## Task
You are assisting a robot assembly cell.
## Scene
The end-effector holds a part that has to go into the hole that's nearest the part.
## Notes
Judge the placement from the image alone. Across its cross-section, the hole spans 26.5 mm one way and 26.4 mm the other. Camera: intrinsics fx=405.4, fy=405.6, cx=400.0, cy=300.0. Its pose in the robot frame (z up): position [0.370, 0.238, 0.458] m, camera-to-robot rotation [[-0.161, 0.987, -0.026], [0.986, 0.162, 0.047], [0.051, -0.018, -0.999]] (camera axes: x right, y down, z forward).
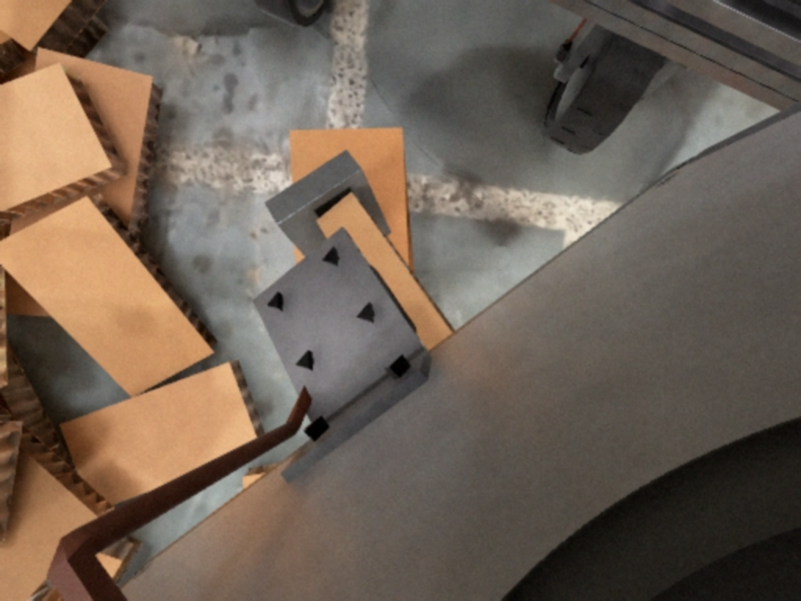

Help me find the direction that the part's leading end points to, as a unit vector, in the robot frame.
[-0.63, -0.54, -0.56]
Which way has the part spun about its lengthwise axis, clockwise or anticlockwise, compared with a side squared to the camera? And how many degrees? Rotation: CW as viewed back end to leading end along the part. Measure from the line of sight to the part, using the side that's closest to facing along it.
8 deg anticlockwise
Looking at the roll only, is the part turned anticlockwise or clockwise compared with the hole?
Anticlockwise
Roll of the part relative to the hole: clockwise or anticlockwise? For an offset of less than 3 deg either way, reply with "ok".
Anticlockwise
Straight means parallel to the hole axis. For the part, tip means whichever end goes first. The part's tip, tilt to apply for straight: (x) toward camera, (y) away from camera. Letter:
x
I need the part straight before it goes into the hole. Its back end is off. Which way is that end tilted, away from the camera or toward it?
Toward the camera.
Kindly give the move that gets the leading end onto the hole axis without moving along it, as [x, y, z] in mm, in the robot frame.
[-0.2, -0.1, 0.3]
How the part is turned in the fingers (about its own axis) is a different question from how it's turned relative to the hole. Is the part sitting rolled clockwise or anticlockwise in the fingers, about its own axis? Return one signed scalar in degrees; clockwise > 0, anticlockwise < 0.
0
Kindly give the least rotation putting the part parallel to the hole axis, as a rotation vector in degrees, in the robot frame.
[-3, 2, 2]
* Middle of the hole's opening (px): (341, 212)
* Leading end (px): (345, 218)
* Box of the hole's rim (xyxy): [313, 185, 367, 237]
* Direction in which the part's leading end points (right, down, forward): [-0.46, -0.70, 0.55]
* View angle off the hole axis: 45 deg
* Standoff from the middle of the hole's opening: 5.8 mm
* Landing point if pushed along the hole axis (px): (341, 212)
